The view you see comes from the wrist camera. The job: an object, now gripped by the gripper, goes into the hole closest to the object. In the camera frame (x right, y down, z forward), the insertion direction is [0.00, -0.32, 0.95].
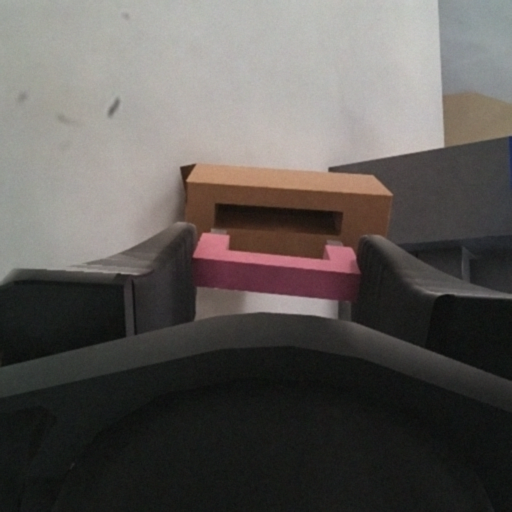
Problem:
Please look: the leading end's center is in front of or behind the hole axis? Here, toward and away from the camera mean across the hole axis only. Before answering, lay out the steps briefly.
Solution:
Leading end at (275, 238), hole at (278, 219)
Gap along the axis ≈ 16.6 mm
Pushed straight in, it lands at (273, 224)
Its miss has a component of 4.3 px away from the viewer
Scale that way ≈ 2.76 px/mm
Offset = 4.3 / 2.76 = 1.6 mm
So: Behind

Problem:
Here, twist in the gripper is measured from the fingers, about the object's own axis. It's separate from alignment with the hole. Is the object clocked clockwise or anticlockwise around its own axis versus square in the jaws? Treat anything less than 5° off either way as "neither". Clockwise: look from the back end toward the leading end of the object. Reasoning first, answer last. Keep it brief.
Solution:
Across its leading end, its midline runs from (215, 232) to (335, 244)
Square in the fingers, that would run from (214, 234) to (335, 241)
So it's rolled about 3° clockwise
So: neither

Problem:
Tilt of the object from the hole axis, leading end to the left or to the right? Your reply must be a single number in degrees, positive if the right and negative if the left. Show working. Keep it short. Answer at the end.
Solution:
Leading end at (275, 238)
30 mm back along its center line: (276, 267)
If it were straight, that would be at (278, 270)
The difference has a component of 1.9 px to the left
At about 3.68 px/mm, that's 1.9 / 3.68 = 0.5 mm
Its back end leans asin(0.5 / 30) = 1° that way, so its leading end points to the right
So: 1

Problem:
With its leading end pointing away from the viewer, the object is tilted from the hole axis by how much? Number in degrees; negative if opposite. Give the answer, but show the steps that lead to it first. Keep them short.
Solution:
If it were straight, the object would be seen about 17° from end-on
It's seen about 16° from end-on
Its back end leans 17 - 16 = 1° toward the viewer, so its leading end points away from the viewer
So: 1

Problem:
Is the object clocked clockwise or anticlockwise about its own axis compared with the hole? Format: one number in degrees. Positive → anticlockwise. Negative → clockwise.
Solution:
-2

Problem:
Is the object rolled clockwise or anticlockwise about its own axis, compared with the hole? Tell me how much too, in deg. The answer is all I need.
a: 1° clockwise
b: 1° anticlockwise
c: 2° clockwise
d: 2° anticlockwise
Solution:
c

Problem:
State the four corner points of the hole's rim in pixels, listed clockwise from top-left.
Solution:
(214, 203), (343, 211), (340, 235), (213, 227)

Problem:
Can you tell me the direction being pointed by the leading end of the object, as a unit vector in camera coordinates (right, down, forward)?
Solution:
[0.02, -0.30, 0.95]

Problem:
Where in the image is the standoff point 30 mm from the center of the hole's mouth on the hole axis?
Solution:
(281, 245)

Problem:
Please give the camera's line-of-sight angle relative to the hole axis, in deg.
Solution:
15

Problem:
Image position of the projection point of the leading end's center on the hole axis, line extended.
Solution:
(280, 233)

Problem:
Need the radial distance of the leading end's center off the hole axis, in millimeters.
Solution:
2.3
